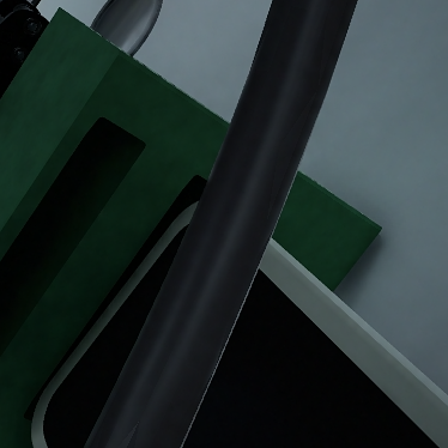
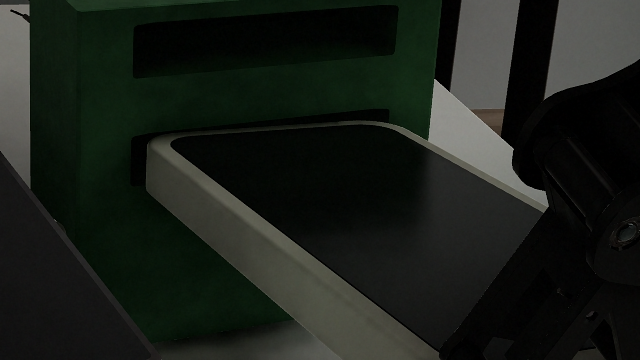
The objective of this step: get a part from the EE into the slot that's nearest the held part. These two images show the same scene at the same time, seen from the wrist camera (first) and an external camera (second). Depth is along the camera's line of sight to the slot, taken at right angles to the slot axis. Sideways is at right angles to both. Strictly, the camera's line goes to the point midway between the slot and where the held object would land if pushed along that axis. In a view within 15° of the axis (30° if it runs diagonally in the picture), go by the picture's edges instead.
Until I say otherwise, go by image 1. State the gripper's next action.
Tilt the part's back end 4.5° away from the camera, pivoting on its leading end. Turn it 2.3° counterclockwise, as seen from its back end. Then guide it straight in.
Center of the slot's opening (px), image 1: (126, 309)
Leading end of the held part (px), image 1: (127, 313)
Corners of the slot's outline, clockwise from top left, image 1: (194, 172), (235, 197), (64, 431), (20, 416)
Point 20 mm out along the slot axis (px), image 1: (158, 355)
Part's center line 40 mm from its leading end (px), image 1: (188, 410)
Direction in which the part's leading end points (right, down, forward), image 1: [-0.27, -0.39, 0.88]
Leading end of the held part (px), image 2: (264, 148)
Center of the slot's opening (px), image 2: (264, 145)
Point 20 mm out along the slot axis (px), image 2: (295, 172)
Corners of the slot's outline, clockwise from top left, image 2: (131, 135), (389, 107), (385, 155), (130, 186)
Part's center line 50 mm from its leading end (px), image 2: (347, 204)
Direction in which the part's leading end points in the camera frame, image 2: [-0.44, -0.30, 0.85]
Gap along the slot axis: 1 mm
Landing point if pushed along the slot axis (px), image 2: (262, 146)
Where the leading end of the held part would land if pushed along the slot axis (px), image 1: (125, 311)
